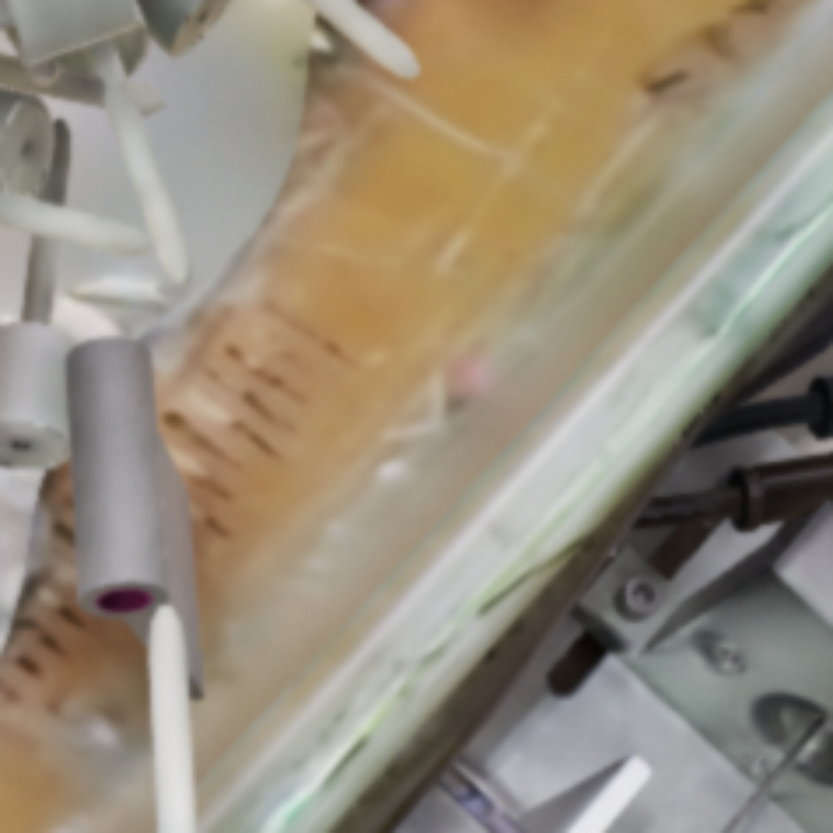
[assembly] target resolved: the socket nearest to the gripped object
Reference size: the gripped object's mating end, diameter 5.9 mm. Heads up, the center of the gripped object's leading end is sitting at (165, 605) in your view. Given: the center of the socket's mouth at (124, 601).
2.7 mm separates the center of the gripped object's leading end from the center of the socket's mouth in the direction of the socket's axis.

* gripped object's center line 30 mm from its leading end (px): (175, 790)
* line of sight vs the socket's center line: 66 degrees
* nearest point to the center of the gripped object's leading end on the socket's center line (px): (125, 616)
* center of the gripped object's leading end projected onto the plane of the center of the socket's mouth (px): (163, 590)
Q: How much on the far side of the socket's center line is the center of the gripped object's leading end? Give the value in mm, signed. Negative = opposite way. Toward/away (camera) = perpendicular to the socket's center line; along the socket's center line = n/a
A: -3.1
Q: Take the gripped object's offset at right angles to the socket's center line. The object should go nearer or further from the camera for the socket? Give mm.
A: Further, 3.1 mm.
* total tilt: 2 degrees
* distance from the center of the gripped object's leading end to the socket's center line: 7.1 mm
